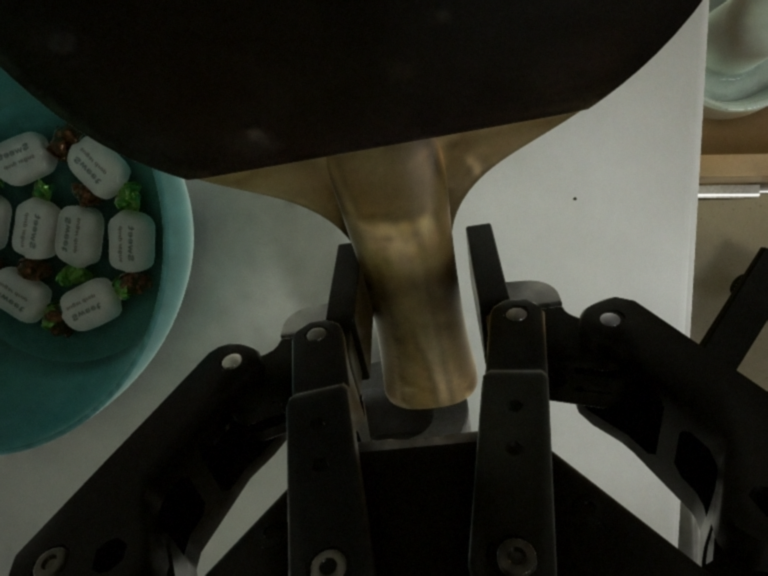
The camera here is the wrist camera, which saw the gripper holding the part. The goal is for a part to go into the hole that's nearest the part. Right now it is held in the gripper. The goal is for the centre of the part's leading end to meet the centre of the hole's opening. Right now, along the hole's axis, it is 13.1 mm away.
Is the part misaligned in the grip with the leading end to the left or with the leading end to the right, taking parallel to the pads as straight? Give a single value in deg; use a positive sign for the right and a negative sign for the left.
0
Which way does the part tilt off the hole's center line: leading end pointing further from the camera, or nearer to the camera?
Further
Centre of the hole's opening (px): (386, 412)
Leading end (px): (430, 378)
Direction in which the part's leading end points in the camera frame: [0.17, 0.68, 0.71]
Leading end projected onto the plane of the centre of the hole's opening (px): (435, 404)
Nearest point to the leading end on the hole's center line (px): (380, 386)
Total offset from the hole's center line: 18.3 mm
